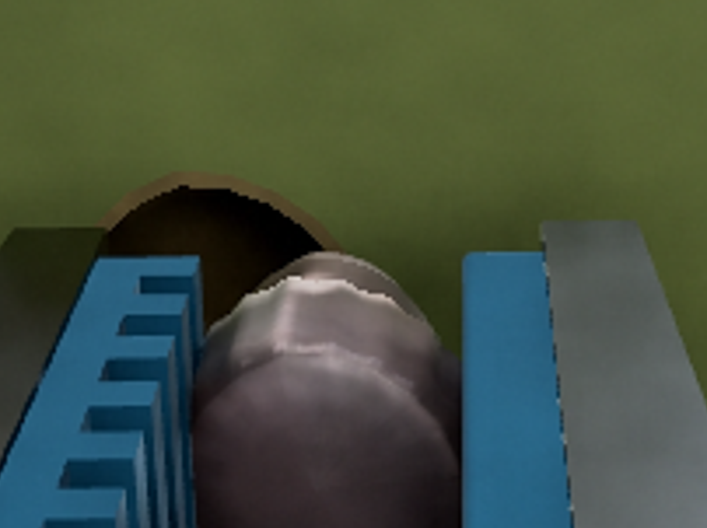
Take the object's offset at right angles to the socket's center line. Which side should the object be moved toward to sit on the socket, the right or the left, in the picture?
left

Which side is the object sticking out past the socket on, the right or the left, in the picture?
right

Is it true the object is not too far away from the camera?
Yes

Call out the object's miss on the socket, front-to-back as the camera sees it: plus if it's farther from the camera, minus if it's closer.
-3.6 mm
